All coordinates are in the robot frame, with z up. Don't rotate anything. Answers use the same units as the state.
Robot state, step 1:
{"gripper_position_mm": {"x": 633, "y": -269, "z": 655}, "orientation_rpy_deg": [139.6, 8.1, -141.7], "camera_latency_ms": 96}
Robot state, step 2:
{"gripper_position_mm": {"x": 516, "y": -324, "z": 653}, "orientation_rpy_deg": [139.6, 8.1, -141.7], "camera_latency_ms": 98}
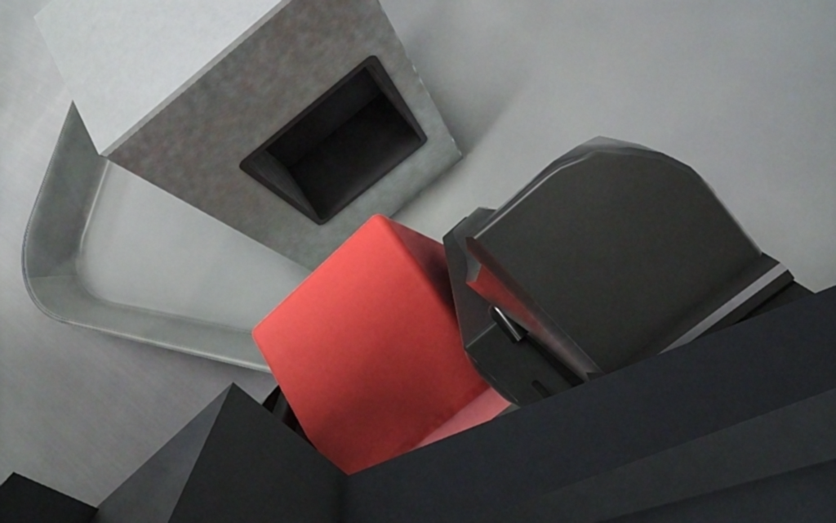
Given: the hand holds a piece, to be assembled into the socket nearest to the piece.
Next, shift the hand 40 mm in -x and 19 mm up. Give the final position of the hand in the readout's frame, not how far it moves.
{"x": 476, "y": -324, "z": 672}

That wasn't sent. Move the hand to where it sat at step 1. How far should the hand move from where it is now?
{"x": 117, "y": 55, "z": 2}
